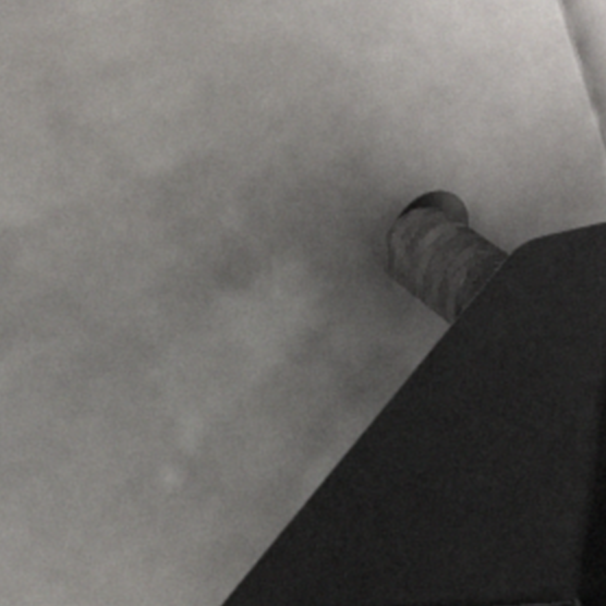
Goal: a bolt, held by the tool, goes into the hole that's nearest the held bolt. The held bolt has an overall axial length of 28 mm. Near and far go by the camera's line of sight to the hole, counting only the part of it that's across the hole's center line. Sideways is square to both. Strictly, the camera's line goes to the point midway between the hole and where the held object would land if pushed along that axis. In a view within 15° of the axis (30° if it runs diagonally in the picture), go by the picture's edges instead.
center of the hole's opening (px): [430, 233]
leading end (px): [417, 243]
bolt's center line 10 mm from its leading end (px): [474, 285]
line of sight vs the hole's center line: 40°

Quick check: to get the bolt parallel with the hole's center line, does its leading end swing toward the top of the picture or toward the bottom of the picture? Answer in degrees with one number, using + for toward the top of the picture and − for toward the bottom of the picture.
3

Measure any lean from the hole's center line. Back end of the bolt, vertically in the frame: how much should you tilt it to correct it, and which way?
3°, down

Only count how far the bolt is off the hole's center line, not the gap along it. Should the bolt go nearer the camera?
No

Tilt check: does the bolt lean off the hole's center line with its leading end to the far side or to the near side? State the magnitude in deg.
1° to the near side

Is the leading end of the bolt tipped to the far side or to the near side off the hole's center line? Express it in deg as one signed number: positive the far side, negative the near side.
-1
